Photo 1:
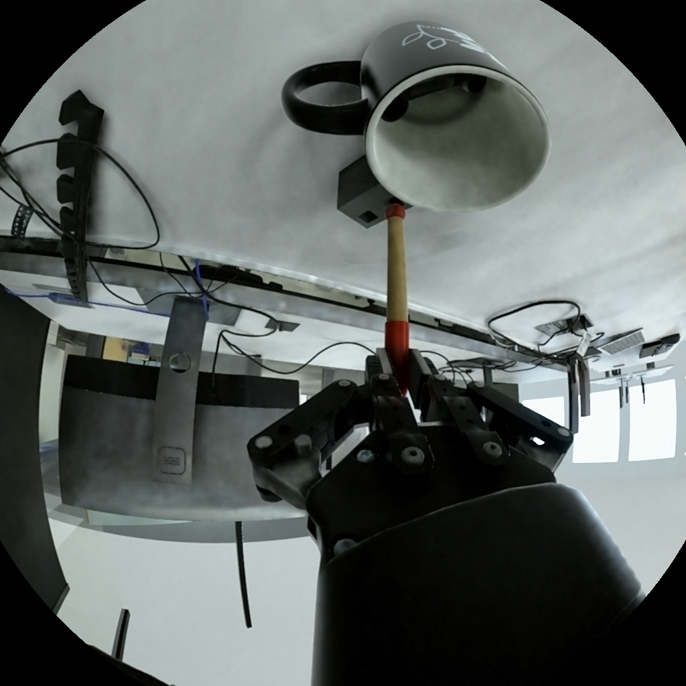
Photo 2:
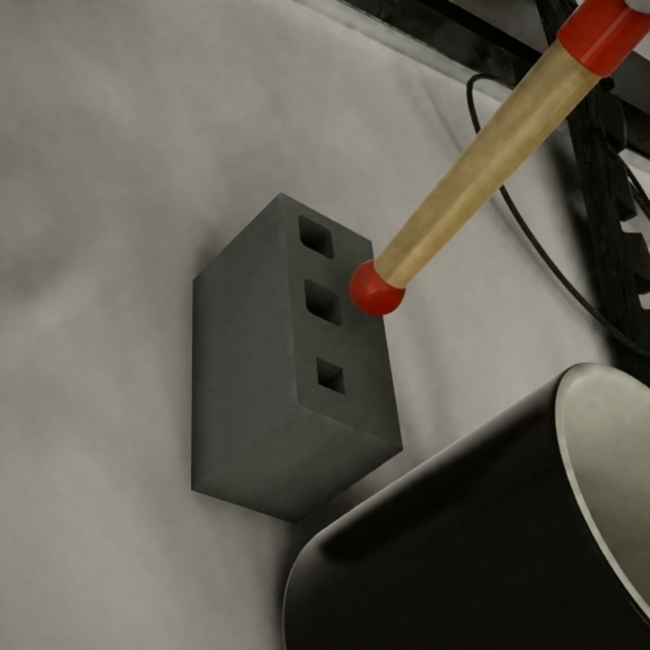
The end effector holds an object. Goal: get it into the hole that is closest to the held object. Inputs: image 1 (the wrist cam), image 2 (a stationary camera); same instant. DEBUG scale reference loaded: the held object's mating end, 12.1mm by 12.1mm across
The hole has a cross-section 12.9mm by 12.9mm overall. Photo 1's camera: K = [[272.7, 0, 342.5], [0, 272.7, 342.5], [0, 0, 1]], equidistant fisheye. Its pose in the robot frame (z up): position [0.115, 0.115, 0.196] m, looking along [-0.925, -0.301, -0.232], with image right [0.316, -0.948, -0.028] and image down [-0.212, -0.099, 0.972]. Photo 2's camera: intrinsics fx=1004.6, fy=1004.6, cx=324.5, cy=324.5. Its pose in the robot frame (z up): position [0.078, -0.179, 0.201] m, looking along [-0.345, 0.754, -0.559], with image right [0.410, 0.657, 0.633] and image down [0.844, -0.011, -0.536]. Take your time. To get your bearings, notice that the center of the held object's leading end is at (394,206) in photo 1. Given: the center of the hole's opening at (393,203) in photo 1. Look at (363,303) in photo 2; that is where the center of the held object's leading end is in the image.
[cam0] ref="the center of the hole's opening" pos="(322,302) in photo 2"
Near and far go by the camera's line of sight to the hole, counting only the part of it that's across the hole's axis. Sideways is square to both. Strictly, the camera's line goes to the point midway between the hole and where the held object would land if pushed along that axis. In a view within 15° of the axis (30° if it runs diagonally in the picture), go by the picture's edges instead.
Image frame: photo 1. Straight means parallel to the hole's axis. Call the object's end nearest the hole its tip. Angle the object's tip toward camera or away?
away

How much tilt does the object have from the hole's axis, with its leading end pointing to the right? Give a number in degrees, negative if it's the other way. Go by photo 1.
2

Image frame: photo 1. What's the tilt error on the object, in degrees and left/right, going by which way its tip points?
2° right

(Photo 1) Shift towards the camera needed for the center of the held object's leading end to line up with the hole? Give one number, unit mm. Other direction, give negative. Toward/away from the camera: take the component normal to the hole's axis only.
-8
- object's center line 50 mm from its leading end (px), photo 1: (396,268)
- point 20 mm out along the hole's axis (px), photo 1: (395,223)
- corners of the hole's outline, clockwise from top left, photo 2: (303,276), (338,293), (342,328), (306,311)
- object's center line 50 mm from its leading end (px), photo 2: (479,171)
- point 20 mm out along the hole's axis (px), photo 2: (370,261)
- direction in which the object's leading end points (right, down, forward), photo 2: [-0.55, 0.64, 0.53]
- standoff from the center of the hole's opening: 10 mm
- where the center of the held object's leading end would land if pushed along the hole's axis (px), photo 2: (340,322)
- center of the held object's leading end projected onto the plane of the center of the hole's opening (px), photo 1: (393,197)
